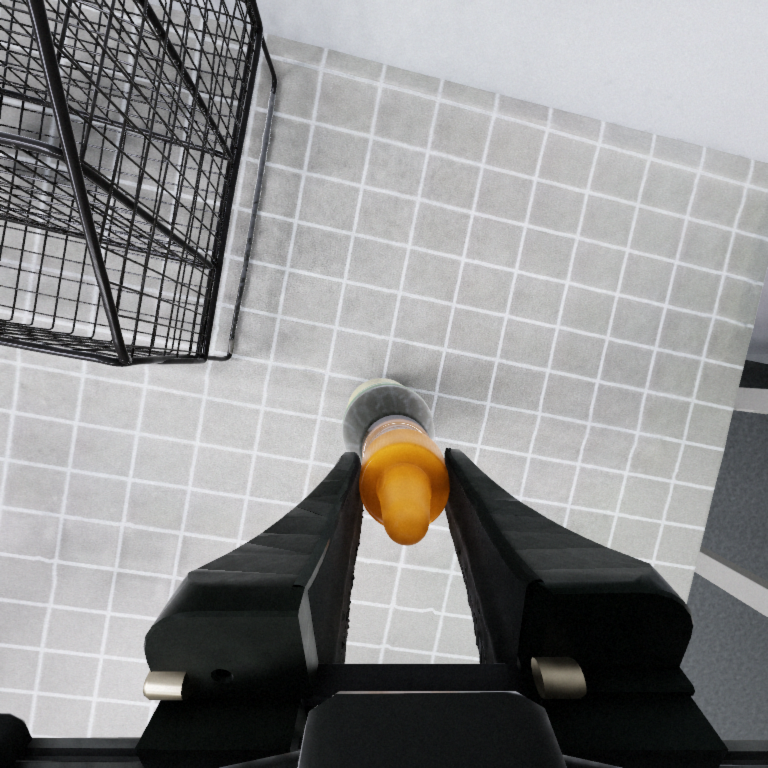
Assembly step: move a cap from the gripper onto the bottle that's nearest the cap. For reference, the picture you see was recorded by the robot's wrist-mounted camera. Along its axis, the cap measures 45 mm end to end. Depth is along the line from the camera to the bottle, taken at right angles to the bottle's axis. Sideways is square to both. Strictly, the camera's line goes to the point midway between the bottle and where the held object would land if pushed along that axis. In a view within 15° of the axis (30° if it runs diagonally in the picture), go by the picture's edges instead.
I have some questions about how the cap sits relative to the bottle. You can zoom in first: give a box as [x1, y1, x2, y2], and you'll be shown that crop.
[310, 390, 490, 570]
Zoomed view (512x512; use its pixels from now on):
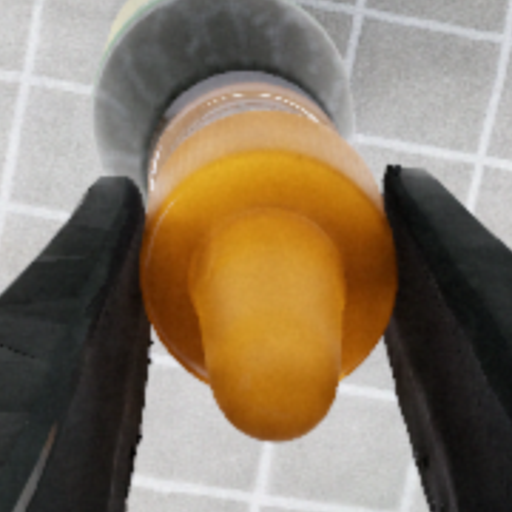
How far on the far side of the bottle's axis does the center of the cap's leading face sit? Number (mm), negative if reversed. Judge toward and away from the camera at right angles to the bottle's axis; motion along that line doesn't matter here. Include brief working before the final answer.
Leading end at [265, 225], bottle at [253, 189]
Gap along the axis ≈ 17.5 mm
Pushed straight on, it lands at [250, 187]
Its miss has a component of 3.0 px to the near side
Scale that way ≈ 6.41 px/mm
Offset = 3.0 / 6.41 = 0.5 mm
Final answer: -0.5
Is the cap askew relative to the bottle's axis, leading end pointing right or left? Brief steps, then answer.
Leading end at [265, 225]
30 mm back along its center line: [271, 325]
If it were straight, that would be at [304, 323]
The difference has a component of 31.4 px left
At about 9.97 px/mm, that's 31.4 / 9.97 = 3.1 mm
Its back end leans asin(3.1 / 30) = 6° that way, so its leading end points right
Final answer: Right
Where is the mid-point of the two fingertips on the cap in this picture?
[263, 232]
